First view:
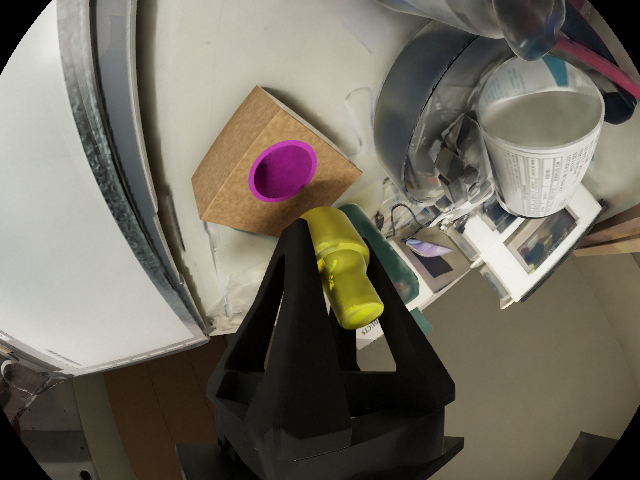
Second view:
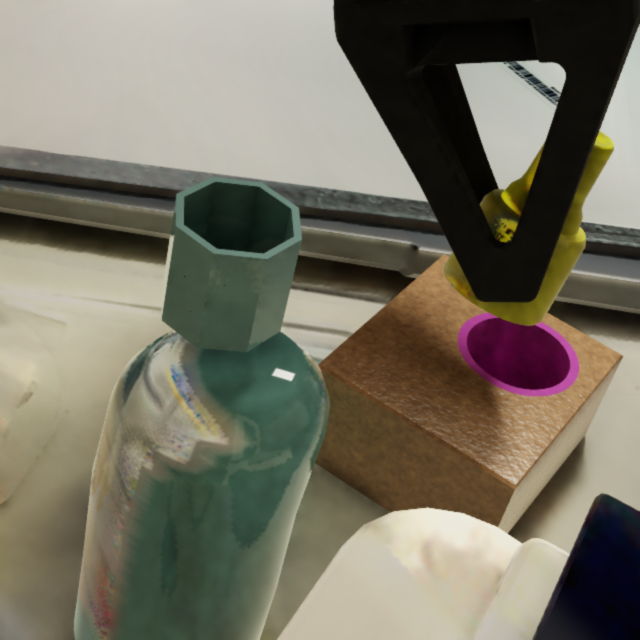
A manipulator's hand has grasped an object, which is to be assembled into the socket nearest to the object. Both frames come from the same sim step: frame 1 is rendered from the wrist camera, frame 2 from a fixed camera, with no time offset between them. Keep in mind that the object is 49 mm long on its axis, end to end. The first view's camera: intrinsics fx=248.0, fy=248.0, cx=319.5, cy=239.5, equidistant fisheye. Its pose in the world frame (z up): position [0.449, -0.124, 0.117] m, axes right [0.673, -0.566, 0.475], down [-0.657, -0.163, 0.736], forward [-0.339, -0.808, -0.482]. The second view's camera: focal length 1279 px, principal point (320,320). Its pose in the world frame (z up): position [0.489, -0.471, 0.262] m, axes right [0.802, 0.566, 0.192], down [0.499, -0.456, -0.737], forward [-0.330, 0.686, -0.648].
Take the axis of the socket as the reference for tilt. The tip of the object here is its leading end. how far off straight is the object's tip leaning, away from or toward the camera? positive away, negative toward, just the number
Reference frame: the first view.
+20.5°
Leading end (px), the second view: (491,296)
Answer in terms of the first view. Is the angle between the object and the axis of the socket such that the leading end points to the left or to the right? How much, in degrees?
Right, 4.1 degrees
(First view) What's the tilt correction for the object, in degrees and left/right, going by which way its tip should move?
4.1° left
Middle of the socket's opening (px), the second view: (518,352)
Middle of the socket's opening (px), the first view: (283,173)
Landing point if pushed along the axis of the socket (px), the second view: (465,366)
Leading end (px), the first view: (319,232)
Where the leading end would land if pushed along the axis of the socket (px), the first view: (295,196)
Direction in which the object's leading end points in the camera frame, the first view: [-0.29, -0.59, 0.76]
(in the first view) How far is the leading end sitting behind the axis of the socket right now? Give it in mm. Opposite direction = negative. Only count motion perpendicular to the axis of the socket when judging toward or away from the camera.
19
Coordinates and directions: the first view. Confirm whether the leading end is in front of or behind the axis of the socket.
Behind
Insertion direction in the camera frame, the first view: [-0.48, -0.74, 0.48]
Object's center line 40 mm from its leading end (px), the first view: (352,298)
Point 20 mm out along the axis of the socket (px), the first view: (302,201)
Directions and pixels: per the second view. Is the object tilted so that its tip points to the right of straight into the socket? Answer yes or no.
no
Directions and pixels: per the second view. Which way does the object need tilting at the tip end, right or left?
Right
